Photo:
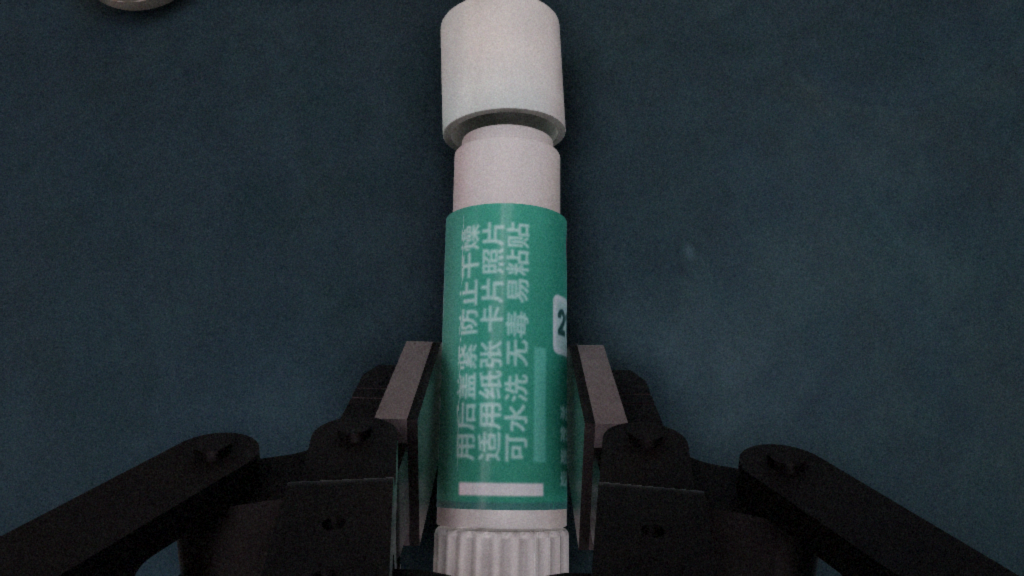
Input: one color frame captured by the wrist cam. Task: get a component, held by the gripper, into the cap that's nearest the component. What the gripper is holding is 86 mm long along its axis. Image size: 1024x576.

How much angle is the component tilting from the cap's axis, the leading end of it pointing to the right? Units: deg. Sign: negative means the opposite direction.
3
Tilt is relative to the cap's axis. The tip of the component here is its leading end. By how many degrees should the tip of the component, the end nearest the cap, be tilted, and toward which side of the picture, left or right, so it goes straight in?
3° to the left
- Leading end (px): (507, 142)
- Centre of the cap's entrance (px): (504, 135)
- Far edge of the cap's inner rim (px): (505, 156)
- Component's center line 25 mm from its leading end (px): (505, 261)
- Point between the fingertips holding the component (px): (503, 403)
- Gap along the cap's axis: 1.6 mm
